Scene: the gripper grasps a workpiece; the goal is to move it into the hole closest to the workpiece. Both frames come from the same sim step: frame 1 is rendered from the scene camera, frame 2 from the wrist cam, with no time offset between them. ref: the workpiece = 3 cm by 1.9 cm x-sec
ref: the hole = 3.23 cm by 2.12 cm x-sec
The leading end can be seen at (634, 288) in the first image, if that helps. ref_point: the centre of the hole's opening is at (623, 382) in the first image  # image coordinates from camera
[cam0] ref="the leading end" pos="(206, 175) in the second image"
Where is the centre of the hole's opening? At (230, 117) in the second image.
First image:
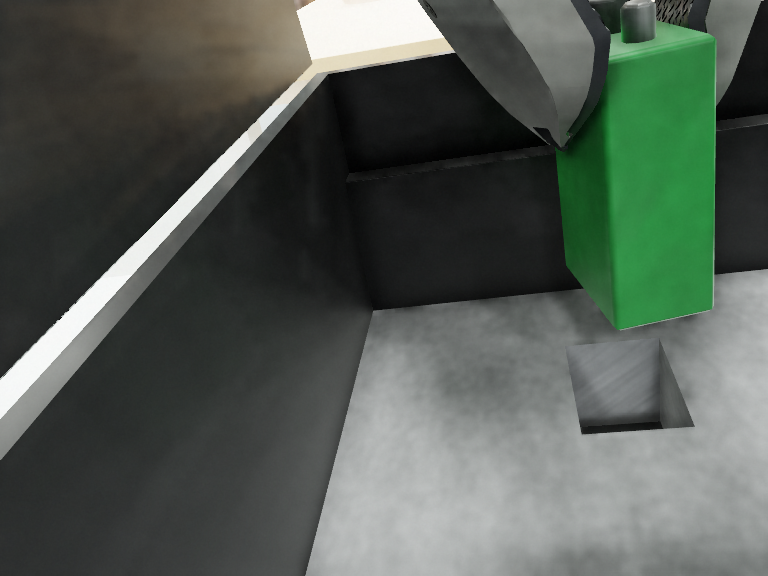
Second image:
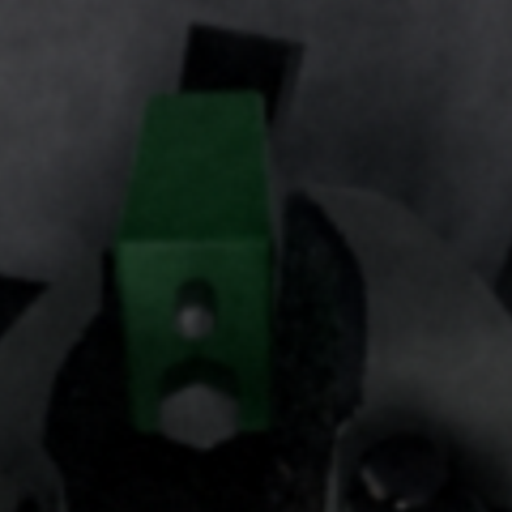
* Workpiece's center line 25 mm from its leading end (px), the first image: (628, 171)
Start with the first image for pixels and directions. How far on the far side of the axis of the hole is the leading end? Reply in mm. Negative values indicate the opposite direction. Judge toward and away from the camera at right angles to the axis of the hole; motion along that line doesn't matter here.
+3.6
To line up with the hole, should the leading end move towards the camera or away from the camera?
Towards
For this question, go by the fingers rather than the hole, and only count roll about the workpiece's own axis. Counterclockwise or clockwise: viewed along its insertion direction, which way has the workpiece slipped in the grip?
It has slipped counterclockwise in the grip.
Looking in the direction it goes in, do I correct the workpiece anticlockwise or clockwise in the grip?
clockwise
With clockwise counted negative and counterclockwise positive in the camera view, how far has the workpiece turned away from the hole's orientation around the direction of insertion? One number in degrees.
+12.2°
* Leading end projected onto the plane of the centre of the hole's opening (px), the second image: (210, 129)
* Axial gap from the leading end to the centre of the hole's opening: 20.6 mm
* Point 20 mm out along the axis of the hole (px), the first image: (619, 300)
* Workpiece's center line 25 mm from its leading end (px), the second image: (203, 247)
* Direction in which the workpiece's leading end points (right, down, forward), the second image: [0.03, -0.54, 0.84]
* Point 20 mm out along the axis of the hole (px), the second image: (229, 161)
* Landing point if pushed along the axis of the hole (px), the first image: (636, 372)
